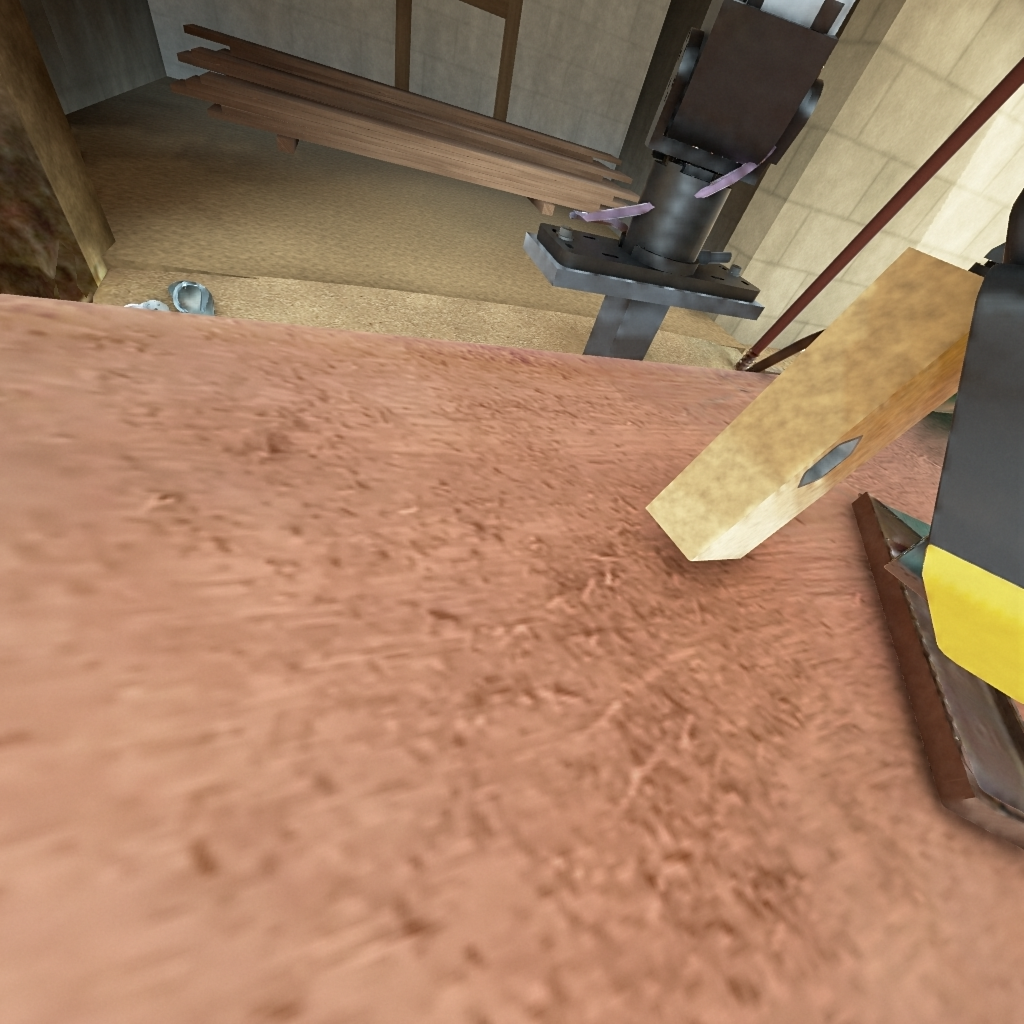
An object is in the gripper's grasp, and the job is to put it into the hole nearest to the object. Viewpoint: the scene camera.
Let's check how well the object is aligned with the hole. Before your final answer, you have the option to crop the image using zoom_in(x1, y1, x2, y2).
zoom_in(680, 390, 980, 690)
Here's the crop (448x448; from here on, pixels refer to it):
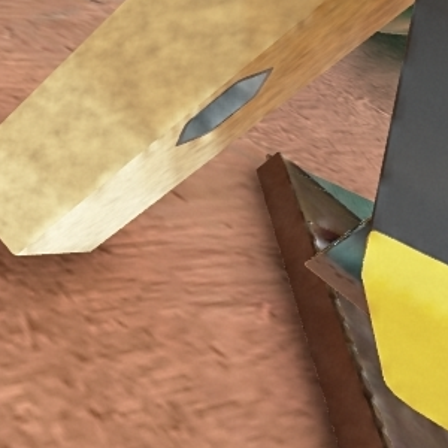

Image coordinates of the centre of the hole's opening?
(222, 108)

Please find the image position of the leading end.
(343, 235)

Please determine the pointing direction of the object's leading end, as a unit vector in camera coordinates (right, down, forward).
[-0.51, -0.70, 0.51]

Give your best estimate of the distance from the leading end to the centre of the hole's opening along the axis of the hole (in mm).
26.0 mm

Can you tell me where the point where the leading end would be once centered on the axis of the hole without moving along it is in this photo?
(367, 224)

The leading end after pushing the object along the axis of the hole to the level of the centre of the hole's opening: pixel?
(193, 112)

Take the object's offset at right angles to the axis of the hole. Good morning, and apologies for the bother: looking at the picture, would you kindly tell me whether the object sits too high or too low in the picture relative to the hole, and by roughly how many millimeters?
Too low, by 3.0 mm

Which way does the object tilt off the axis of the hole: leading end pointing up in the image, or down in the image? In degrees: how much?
down, 3°

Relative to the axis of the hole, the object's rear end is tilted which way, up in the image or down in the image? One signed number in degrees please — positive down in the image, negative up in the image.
-3

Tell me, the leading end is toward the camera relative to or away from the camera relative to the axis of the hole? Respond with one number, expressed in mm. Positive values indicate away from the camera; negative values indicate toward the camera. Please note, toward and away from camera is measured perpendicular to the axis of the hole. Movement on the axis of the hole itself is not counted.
-10.1

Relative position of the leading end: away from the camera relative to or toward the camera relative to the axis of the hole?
toward

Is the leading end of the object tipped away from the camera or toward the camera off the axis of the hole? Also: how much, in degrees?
toward, 4°

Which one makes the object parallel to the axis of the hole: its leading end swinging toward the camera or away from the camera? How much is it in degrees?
away, 4°

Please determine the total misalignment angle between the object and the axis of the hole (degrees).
5°
